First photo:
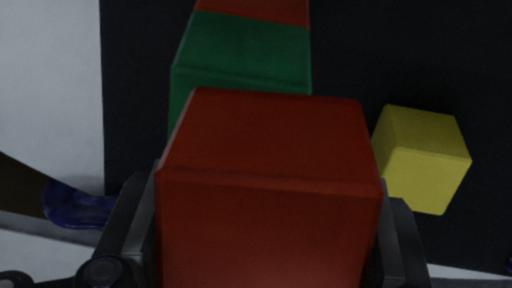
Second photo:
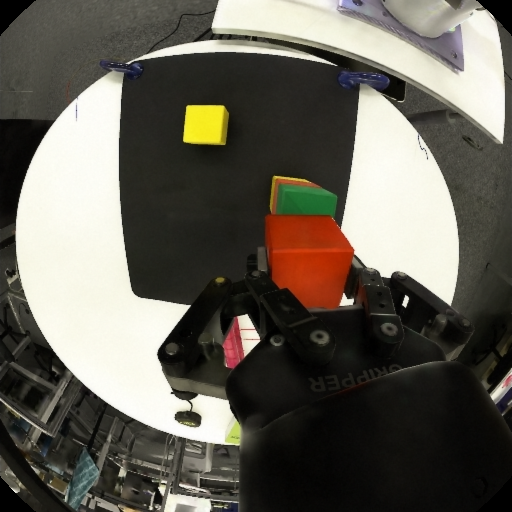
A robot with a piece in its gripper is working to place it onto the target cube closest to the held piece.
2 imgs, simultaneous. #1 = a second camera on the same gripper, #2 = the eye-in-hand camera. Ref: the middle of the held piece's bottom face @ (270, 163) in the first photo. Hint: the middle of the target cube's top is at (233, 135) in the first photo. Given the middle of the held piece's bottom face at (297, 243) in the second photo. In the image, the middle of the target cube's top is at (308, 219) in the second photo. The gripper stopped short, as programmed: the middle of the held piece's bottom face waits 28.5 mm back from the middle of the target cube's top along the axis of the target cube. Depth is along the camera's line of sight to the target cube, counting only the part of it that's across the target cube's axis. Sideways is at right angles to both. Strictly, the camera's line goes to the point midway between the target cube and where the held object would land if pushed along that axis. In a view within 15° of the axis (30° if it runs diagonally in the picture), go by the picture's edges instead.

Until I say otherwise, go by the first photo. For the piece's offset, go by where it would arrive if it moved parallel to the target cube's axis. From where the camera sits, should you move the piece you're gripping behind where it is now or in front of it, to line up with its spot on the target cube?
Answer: Behind
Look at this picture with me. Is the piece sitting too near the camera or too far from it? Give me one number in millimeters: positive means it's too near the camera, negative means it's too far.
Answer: +12.3 mm
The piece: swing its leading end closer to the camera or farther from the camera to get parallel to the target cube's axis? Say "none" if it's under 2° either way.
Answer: closer
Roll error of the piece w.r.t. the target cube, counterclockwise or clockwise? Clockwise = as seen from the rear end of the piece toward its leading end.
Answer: counterclockwise
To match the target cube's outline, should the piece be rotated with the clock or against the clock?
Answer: with
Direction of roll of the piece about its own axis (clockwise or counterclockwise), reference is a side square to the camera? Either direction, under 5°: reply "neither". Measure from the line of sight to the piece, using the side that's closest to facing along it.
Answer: neither
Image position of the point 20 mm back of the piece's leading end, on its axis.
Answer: (267, 199)
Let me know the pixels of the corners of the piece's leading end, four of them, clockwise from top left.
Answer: (193, 84), (360, 97), (337, 233), (192, 220)
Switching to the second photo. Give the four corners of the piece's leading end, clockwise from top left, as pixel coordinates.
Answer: (265, 213), (331, 214), (322, 268), (265, 269)
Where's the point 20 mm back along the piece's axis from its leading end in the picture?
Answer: (301, 257)
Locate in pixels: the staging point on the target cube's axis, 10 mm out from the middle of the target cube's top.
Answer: (310, 222)
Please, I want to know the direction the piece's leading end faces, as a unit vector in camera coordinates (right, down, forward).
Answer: [0.00, -0.55, 0.84]
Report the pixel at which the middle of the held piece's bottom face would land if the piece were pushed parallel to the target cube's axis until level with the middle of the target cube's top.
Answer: (291, 231)
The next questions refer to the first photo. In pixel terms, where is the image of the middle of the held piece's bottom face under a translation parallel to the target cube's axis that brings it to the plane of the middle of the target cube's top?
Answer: (274, 112)
